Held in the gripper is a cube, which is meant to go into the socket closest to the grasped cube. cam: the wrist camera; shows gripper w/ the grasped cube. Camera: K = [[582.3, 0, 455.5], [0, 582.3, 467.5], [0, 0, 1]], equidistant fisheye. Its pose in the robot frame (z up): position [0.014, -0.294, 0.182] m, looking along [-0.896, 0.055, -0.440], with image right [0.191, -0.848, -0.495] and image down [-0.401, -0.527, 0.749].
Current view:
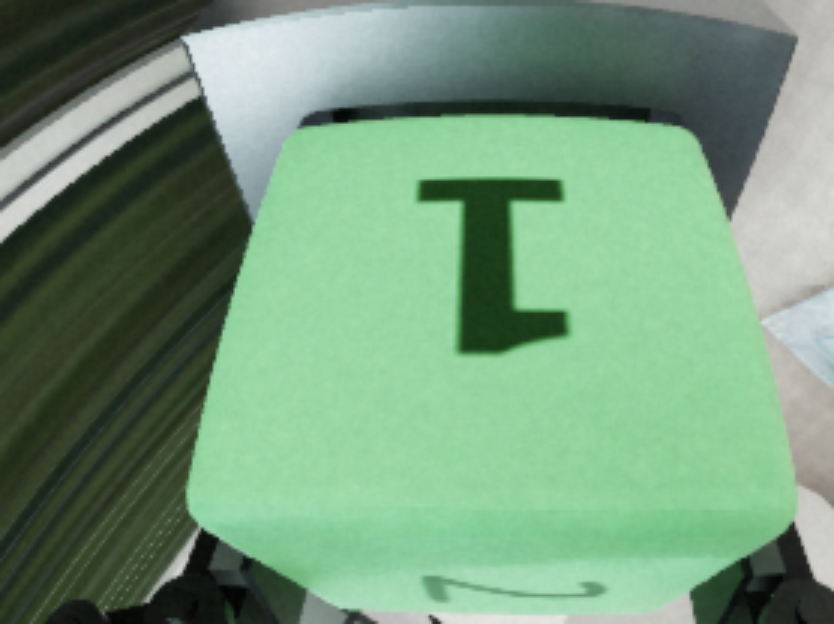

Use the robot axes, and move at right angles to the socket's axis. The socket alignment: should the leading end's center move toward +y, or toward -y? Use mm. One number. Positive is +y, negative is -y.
-1.0
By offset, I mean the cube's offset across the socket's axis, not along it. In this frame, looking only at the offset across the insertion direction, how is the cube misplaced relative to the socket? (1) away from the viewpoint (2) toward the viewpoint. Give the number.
2
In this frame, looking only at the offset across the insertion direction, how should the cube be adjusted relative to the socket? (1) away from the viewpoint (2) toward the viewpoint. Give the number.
1
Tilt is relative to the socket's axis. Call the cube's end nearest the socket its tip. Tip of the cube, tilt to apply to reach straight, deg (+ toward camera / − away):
-2°
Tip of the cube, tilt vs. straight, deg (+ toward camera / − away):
2°
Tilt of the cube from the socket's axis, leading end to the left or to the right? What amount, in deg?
Right, 1 deg
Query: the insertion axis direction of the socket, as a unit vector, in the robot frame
[0.00, 0.49, -0.87]
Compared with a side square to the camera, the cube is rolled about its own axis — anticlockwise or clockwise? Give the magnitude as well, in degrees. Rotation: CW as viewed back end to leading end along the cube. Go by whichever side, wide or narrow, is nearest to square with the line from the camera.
Clockwise, 1 deg
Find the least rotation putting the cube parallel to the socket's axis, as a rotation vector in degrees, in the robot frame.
[0, 2, 1]
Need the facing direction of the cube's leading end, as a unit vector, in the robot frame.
[0.05, 0.49, -0.87]
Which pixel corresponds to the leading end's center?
(497, 247)
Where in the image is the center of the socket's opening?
(498, 242)
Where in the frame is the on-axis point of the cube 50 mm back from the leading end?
(498, 467)
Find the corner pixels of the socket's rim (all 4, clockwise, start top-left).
(293, 113), (702, 115), (630, 341), (358, 341)
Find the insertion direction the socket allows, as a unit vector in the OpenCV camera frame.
[0.01, -0.91, 0.41]
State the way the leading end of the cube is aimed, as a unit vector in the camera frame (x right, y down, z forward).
[0.03, -0.93, 0.37]
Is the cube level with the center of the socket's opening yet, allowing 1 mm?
No
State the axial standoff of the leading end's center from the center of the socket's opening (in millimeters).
5.1 mm
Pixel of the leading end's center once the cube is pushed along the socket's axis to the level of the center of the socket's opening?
(496, 231)
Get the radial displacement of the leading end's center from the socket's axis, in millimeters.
3.2 mm
